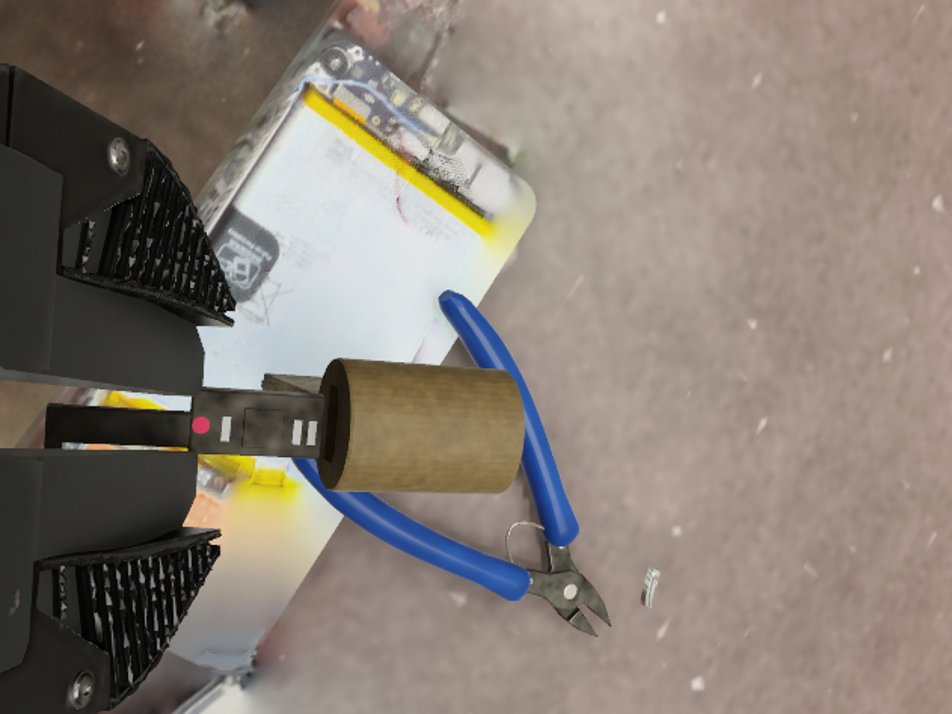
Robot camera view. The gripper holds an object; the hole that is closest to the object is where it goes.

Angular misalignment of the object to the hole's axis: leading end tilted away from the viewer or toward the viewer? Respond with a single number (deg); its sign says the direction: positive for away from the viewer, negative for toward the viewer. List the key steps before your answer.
If it were straight, the object would be seen about 75° from end-on
It's seen about 79° from end-on
Its rear end leans 79 - 75 = 4° away from the viewer, so its leading end points toward the viewer
Answer: -4
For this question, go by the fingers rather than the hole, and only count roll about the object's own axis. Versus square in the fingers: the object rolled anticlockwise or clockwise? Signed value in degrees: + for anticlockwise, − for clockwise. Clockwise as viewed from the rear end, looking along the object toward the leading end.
-14
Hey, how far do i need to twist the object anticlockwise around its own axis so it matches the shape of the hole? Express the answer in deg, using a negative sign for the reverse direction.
6
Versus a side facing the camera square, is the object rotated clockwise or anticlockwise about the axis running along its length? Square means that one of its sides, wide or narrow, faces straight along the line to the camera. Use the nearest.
Clockwise
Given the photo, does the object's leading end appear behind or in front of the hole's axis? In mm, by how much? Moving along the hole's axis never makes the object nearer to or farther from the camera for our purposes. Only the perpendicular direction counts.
0.0 mm
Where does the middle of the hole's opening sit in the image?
(331, 424)
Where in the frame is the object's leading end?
(321, 426)
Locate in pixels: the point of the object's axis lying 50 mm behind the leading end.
(57, 412)
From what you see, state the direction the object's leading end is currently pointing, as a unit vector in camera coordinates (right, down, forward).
[0.94, 0.06, 0.34]
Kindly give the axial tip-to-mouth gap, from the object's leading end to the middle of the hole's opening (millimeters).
2.1 mm
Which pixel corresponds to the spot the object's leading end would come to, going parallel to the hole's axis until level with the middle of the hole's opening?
(331, 426)
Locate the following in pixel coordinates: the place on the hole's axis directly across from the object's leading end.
(321, 423)
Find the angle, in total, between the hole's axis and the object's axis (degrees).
4°
